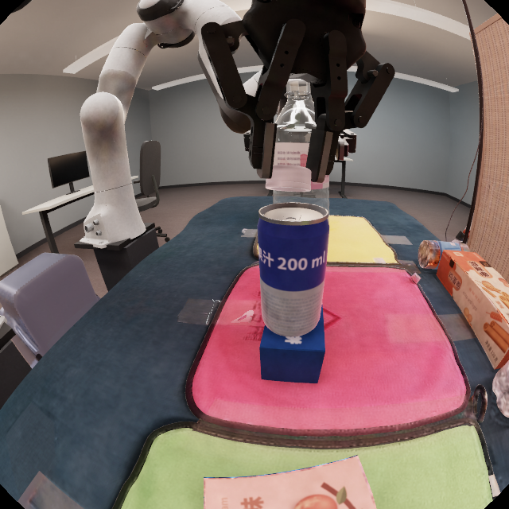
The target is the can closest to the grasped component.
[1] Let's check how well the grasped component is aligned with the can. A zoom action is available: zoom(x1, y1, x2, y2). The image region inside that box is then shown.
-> zoom(220, 150, 360, 290)
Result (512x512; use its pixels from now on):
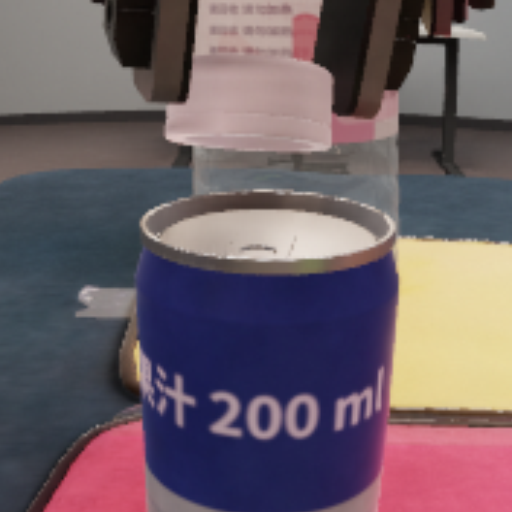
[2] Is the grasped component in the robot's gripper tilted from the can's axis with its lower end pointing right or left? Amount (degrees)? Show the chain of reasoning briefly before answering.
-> Lower end at (247, 143)
10 mm back along its center line: (250, 93)
If it were straight, that would be at (247, 92)
The difference has a component of 2.8 px right
At about 5.14 px/mm, that's 2.8 / 5.14 = 0.5 mm
Its rear end leans asin(0.5 / 10) = 3° that way, so its lower end points left
Final answer: Left, 3°
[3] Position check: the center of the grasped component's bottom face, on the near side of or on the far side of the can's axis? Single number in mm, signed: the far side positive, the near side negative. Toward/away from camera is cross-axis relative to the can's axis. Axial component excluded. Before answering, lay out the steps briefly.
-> Lower end at (247, 143), can at (267, 232)
Gap along the axis ≈ 17.9 mm
Pushed straight on, it lands at (248, 230)
Its miss has a component of 1.4 px to the far side
Scale that way ≈ 1.37 px/mm
Offset = 1.4 / 1.37 = 1.0 mm
Final answer: 1.0
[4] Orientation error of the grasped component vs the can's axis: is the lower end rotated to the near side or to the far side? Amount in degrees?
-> Near side, 16°
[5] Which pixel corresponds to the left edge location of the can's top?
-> (160, 231)
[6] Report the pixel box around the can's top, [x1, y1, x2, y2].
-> [160, 205, 375, 265]
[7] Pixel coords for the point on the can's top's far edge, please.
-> (266, 205)
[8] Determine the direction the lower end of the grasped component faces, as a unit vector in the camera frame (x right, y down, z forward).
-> [-0.05, 0.98, 0.18]
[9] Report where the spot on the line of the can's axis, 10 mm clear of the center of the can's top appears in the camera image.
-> (268, 183)
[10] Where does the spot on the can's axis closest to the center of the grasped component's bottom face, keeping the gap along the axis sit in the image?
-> (268, 144)
